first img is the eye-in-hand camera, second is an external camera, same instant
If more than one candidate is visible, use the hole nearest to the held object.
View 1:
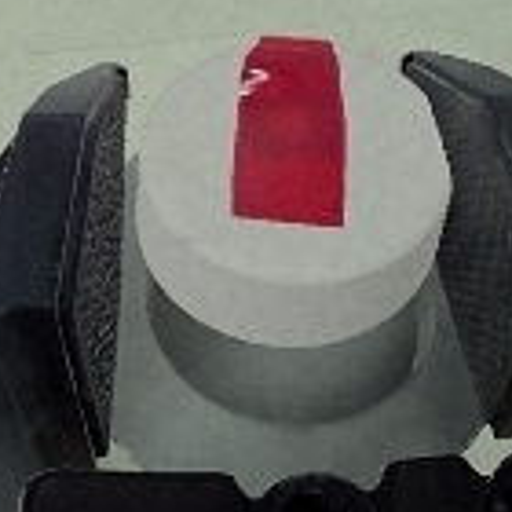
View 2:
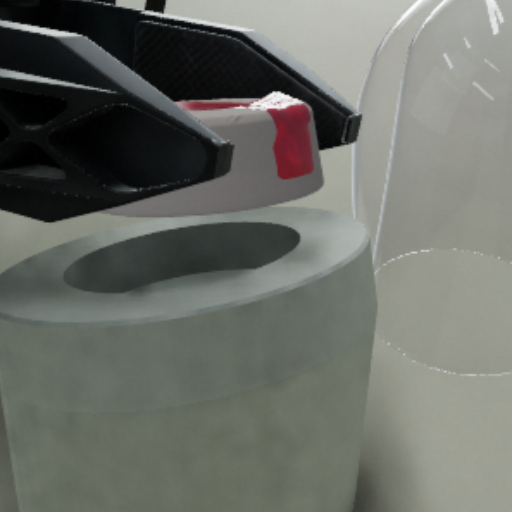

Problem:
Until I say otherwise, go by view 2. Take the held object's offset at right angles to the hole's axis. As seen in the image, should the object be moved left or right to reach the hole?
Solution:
Left
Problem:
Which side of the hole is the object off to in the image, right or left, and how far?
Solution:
Right, 5.6 mm
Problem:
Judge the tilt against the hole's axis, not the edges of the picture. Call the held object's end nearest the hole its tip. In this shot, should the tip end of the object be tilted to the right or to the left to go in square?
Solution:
It should be tilted to the right.
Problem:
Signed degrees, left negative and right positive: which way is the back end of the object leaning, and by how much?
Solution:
+3°
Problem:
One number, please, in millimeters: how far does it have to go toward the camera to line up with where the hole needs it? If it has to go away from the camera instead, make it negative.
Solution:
-2.5 mm
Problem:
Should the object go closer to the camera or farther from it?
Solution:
Farther
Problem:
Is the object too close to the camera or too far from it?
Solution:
Too close
